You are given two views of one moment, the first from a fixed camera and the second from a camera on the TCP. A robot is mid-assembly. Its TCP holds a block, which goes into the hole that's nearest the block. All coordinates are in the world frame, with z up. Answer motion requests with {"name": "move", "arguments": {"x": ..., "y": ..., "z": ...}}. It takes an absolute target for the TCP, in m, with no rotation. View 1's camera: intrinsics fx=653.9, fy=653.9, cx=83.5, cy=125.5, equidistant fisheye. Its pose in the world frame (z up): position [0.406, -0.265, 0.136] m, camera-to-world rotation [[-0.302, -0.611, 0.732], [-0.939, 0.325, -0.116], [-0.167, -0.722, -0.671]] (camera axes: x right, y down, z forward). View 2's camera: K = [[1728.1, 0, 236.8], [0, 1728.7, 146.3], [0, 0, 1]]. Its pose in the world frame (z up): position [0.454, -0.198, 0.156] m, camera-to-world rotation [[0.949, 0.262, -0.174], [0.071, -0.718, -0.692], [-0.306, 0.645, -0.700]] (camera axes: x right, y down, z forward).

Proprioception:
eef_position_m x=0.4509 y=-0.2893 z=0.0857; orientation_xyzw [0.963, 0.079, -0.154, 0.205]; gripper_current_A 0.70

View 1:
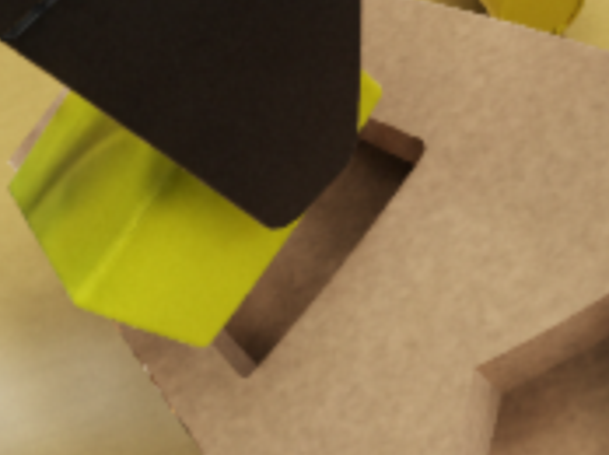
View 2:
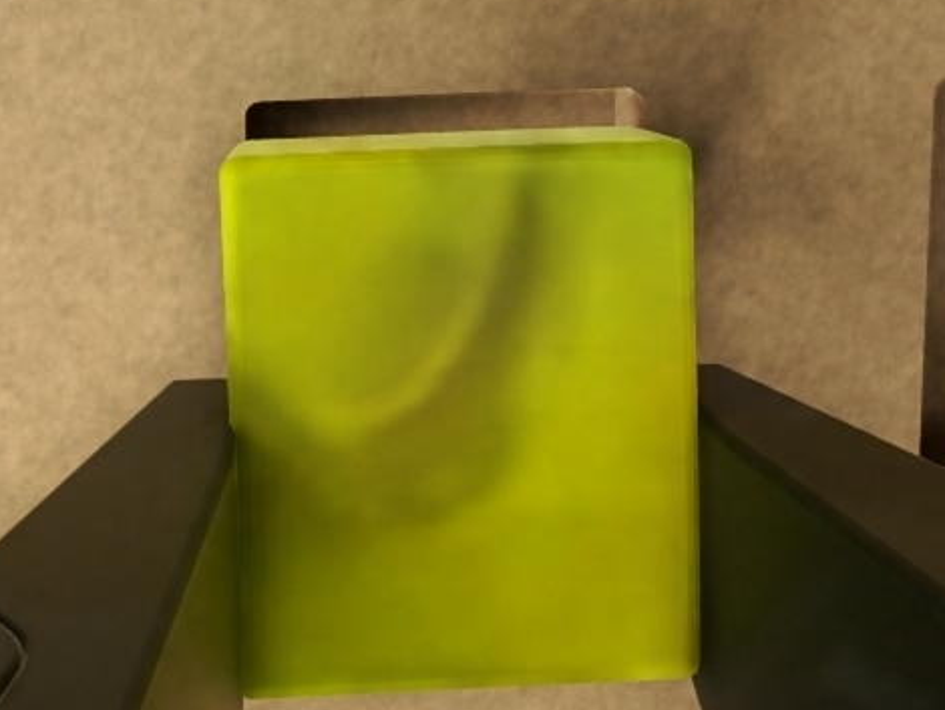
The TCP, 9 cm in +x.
{"name": "move", "arguments": {"x": 0.5409, "y": -0.2893, "z": 0.0857}}
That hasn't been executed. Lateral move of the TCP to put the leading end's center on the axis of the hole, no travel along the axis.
{"name": "move", "arguments": {"x": 0.4524, "y": -0.2888, "z": 0.0850}}
